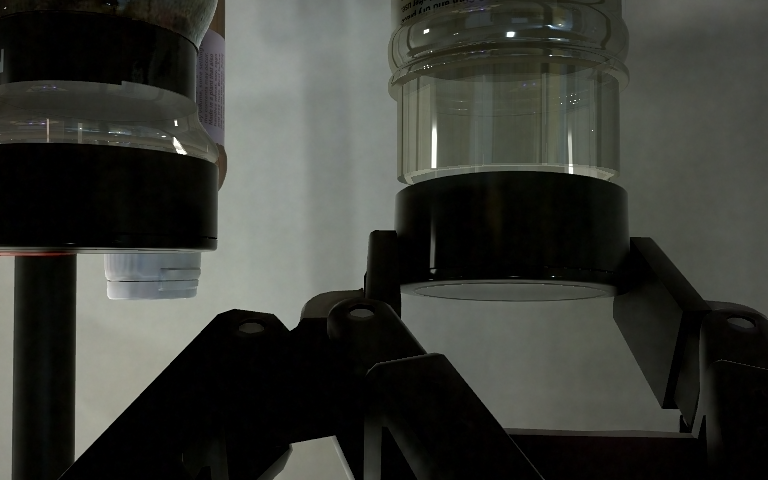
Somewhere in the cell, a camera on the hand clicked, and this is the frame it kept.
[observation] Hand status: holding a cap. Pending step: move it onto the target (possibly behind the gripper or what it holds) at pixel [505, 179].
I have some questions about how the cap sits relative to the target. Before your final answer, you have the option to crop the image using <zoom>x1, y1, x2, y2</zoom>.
<zoom>330, 90, 670, 430</zoom>
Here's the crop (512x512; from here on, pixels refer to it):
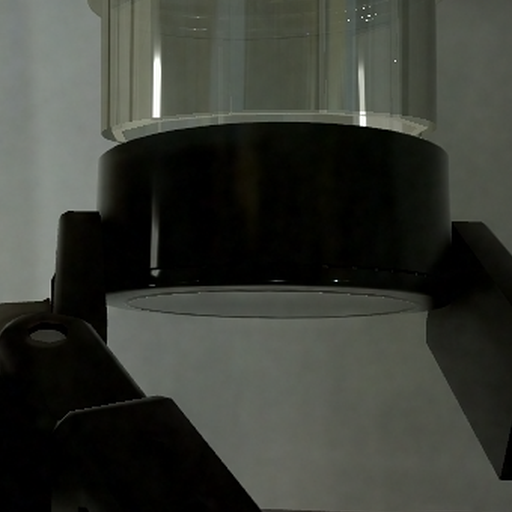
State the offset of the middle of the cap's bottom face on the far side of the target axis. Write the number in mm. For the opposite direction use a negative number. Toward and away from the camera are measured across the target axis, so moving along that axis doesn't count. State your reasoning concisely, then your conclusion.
Leading end at [268, 165], target at [264, 134]
Gap along the axis ≈ 4.5 mm
Pushed straight on, it lands at [268, 137]
Its miss has a component of 3.0 px away from the camera
Scale that way ≈ 0.77 px/mm
Offset = 3.0 / 0.77 = 3.9 mm
Answer: 3.9
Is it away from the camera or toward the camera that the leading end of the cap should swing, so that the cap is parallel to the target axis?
Toward
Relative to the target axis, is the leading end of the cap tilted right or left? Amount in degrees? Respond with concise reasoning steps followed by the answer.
Leading end at [268, 165]
20 mm back along its center line: [268, 291]
If it were straight, that would be at [269, 292]
The difference has a component of 0.3 px left
At about 6.49 px/mm, that's 0.3 / 6.49 = 0.0 mm
Its tail end leans asin(0.0 / 20) = 0° that way
Answer: 0°
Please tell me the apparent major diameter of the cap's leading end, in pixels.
351 px
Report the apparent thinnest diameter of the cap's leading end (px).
78 px
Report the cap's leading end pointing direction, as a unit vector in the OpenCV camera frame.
[0.03, -0.99, 0.17]
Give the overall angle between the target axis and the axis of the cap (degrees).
7°
